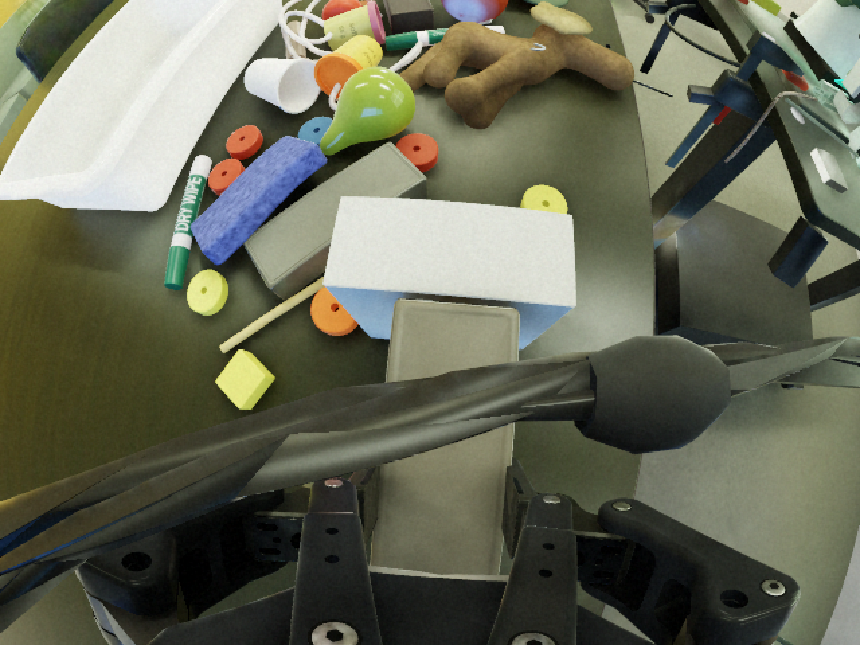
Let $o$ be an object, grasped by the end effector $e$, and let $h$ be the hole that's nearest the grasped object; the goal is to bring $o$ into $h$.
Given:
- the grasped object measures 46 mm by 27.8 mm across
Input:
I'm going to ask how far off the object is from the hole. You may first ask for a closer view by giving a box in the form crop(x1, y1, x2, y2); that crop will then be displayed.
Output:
crop(230, 150, 630, 550)
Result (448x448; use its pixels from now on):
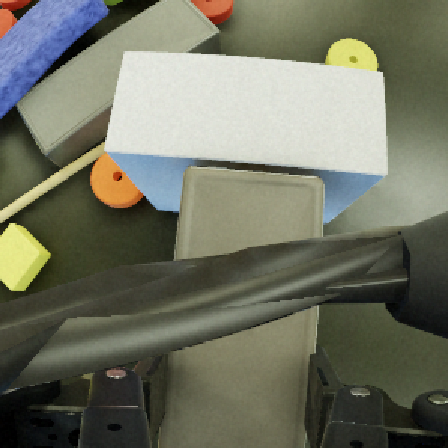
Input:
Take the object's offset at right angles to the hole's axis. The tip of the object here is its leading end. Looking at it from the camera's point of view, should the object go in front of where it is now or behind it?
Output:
behind
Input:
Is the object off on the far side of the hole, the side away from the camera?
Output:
No
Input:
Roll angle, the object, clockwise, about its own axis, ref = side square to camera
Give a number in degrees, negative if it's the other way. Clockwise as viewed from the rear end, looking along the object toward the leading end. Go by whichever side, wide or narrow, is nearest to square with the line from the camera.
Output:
2.6
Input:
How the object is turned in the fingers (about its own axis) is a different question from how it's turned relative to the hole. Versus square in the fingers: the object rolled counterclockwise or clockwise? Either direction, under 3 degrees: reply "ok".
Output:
ok
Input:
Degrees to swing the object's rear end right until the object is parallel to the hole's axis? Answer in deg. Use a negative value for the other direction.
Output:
-0.6
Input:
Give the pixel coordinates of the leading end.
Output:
[252, 182]
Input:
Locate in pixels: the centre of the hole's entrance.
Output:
[252, 181]
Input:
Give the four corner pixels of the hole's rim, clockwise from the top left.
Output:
[186, 164], [320, 176], [307, 195], [194, 186]
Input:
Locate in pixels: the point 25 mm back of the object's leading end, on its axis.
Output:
[247, 253]
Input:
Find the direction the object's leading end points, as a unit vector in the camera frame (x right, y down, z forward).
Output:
[0.09, -0.97, 0.24]
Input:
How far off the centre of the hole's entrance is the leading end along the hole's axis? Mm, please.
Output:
4.4 mm
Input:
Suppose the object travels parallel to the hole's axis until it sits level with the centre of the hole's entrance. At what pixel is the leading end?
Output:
[253, 170]
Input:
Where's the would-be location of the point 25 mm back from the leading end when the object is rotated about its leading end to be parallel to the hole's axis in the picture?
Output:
[246, 253]
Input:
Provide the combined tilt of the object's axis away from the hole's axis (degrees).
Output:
0.7
